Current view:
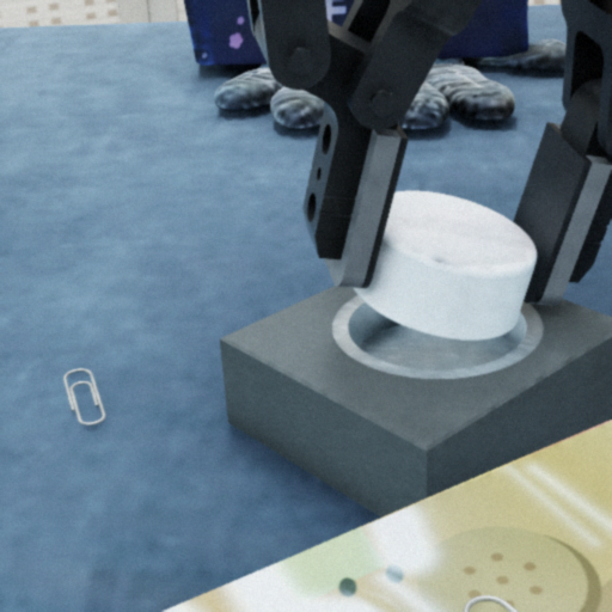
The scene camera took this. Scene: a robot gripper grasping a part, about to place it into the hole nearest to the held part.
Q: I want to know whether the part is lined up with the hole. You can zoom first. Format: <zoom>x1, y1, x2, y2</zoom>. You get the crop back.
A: <zoom>200, 170, 550, 520</zoom>
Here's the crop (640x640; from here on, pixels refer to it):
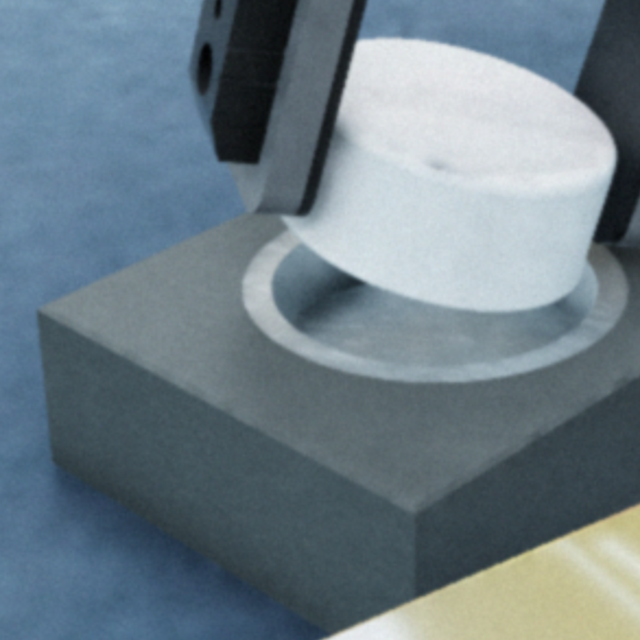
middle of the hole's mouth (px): [432, 282]
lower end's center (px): [426, 225]
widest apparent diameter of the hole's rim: 326 px
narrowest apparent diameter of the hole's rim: 156 px
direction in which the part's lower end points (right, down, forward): [-0.21, 0.85, 0.48]
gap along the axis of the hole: 7.3 mm
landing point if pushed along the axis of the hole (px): [426, 276]
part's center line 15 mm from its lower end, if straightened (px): [426, 118]
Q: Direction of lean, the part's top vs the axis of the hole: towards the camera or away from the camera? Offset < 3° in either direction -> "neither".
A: neither
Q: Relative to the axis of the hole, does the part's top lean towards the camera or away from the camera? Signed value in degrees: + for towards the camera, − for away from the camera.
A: 0.3
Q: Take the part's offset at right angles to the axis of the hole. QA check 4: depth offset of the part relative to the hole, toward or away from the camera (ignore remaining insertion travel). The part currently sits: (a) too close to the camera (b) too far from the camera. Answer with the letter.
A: b
